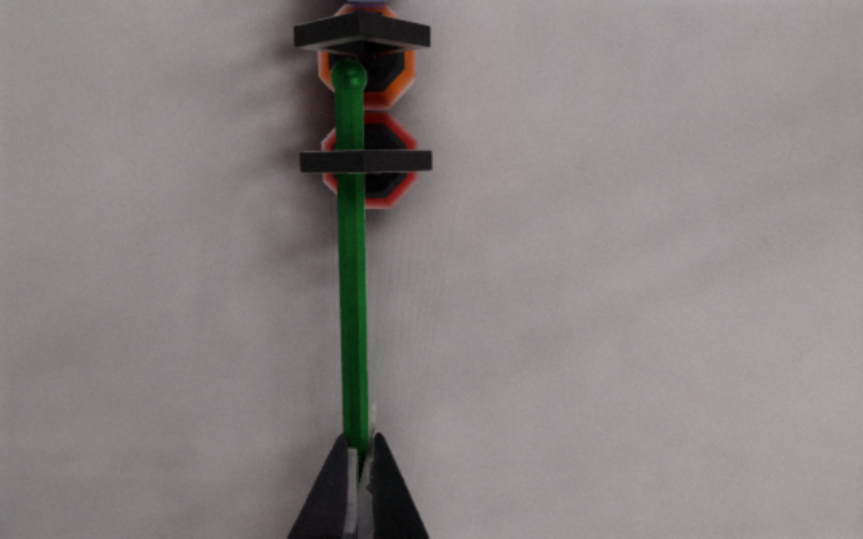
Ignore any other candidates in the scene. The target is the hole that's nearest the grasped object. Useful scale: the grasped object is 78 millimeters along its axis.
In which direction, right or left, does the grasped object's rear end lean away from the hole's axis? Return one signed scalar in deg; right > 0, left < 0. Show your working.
Leading end at (348, 58)
50 mm back along its center line: (355, 388)
If it were straight, that would be at (359, 389)
The difference has a component of 4.6 px left
At about 6.4 px/mm, that's 4.6 / 6.4 = 0.7 mm
Its rear end leans asin(0.7 / 50) = 1° that way, so its leading end points right
Answer: -1
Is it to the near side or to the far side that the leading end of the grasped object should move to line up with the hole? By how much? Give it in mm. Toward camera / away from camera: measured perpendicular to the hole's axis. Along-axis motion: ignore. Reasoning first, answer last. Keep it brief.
Leading end at (348, 58), hole at (362, 47)
Gap along the axis ≈ 1.1 mm
Pushed straight in, it lands at (347, 50)
Its miss has a component of 3.5 px to the far side
Scale that way ≈ 1.2 px/mm
Offset = 3.5 / 1.2 = 2.9 mm
Answer: Near side, 2.9 mm
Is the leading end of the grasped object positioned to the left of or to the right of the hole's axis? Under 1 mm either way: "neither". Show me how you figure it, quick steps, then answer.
Leading end at (348, 58), hole at (362, 47)
Gap along the axis ≈ 1.1 mm
Pushed straight in, it lands at (347, 50)
Its miss has a component of 15.2 px left
Scale that way ≈ 7.09 px/mm
Offset = 15.2 / 7.09 = 2.1 mm
Answer: Left
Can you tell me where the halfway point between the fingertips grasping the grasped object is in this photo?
(359, 457)
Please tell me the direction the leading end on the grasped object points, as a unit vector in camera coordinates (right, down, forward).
[0.00, -0.99, -0.17]
